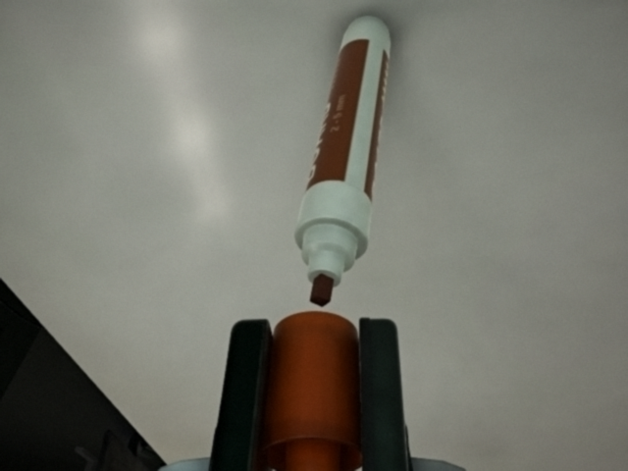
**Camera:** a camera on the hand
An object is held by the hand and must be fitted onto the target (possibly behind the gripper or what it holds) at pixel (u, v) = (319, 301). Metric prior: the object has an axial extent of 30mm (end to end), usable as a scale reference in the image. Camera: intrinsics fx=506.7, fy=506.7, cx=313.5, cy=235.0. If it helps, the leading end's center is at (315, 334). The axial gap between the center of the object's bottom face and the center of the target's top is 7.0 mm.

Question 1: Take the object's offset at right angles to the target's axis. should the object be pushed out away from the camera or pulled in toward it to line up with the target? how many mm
pulled in toward the camera, 2 mm
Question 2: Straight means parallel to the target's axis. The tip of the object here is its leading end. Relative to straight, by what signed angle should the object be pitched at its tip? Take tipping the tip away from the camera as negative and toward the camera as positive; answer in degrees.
+4°
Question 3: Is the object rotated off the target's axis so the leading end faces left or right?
left
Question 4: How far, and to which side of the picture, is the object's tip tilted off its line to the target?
8° to the left
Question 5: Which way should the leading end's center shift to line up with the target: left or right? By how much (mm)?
0 mm
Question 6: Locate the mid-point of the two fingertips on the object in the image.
(316, 340)
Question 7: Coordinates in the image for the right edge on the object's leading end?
(358, 337)
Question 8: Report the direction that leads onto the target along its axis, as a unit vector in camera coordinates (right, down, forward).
[0.16, -0.76, 0.63]
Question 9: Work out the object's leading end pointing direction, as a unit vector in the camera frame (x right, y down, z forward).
[0.02, -0.73, 0.68]
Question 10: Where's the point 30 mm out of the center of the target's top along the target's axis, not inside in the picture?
(294, 440)
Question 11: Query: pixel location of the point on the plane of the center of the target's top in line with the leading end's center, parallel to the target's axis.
(320, 306)
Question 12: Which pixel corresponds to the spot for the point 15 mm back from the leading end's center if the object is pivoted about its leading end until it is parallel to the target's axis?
(303, 402)
